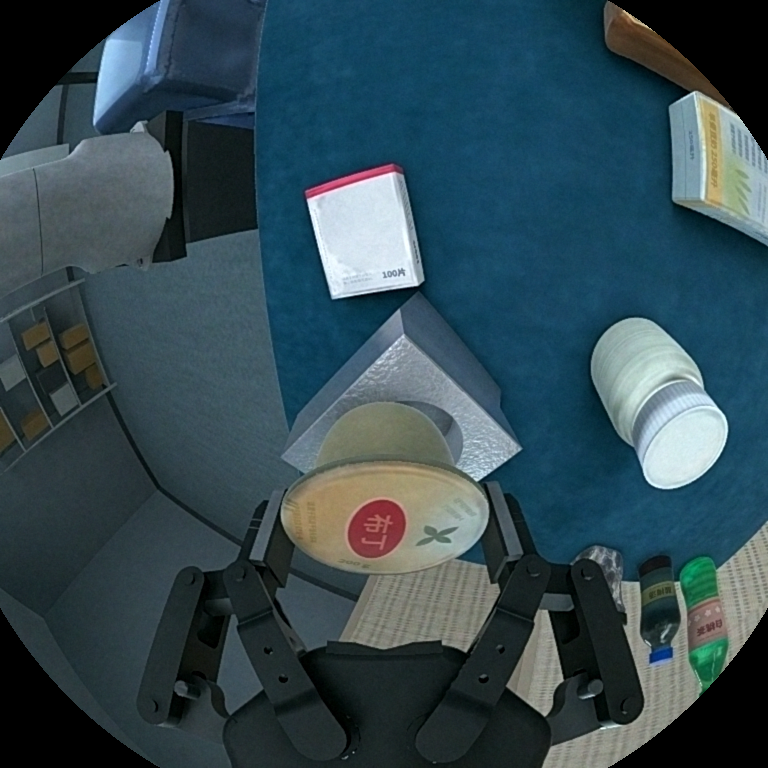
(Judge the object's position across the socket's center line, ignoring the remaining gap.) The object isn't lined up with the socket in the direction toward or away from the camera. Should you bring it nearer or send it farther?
Farther
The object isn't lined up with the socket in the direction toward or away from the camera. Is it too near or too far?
Too near
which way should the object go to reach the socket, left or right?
right
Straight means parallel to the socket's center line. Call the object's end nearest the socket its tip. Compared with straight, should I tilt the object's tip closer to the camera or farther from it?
Farther from the camera.
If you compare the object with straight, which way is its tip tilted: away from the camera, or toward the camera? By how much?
Toward the camera, 1.6 degrees
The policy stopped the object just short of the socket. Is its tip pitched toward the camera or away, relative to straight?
Its tip is pitched toward the camera.
